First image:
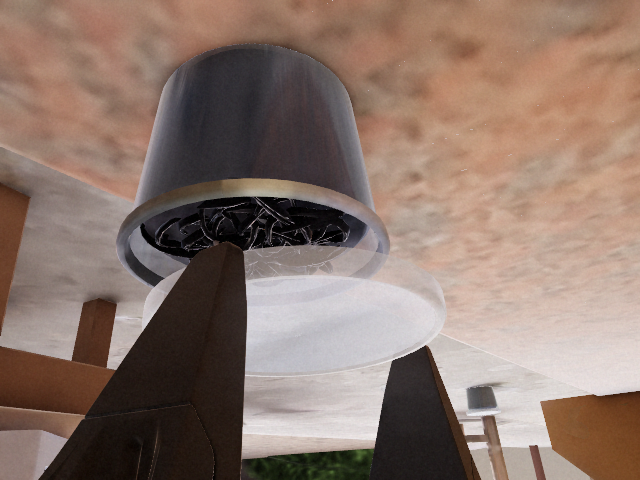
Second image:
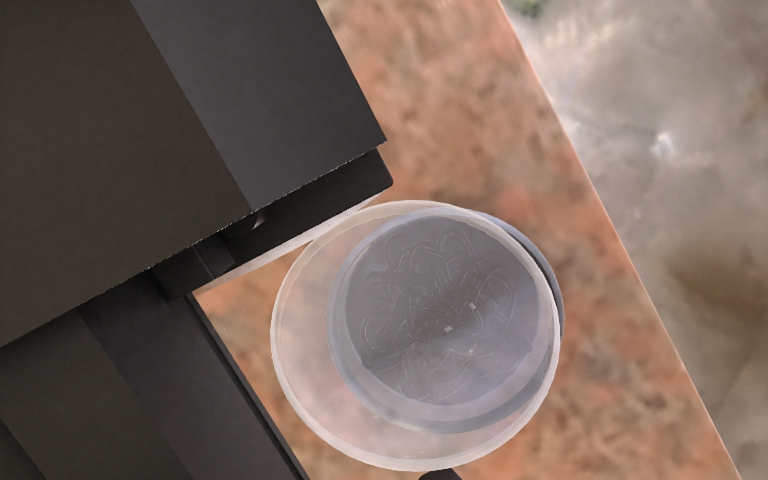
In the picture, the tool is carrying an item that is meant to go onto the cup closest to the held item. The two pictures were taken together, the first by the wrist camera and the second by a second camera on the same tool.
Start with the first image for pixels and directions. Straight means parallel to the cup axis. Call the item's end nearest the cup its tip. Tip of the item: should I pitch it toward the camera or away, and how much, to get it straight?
Toward, 3°

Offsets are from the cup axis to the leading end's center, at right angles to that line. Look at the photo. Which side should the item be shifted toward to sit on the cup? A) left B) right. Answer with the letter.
A
